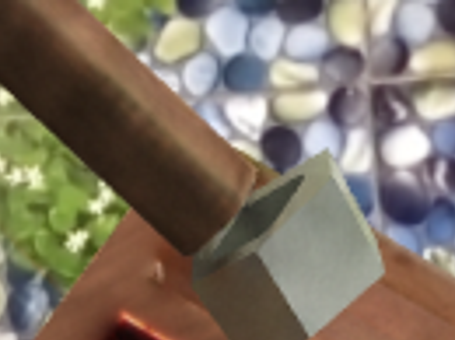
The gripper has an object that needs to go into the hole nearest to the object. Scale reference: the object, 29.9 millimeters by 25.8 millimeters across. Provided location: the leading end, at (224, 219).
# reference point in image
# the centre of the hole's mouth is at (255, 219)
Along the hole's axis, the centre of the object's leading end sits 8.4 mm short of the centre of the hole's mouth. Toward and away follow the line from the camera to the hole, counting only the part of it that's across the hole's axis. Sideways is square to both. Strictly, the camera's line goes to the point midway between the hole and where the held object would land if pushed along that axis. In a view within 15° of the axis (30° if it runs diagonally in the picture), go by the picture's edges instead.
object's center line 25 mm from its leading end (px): (180, 177)
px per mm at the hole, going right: 3.6
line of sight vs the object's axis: 80°
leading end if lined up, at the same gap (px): (244, 202)
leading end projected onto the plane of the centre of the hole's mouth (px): (234, 236)
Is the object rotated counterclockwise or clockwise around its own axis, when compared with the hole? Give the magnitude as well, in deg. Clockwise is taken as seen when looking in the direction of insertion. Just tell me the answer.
15° counterclockwise
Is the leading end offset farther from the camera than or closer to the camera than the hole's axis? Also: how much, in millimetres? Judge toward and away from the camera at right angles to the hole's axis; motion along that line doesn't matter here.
Unclear from this view: probably between 13 mm closer and 4 mm farther. A closer look or another angle would help.
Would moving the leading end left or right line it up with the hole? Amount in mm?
7 mm right
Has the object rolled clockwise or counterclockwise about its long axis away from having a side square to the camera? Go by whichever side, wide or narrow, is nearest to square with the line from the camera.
clockwise
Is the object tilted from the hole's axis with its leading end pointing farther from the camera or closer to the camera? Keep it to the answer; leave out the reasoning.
closer
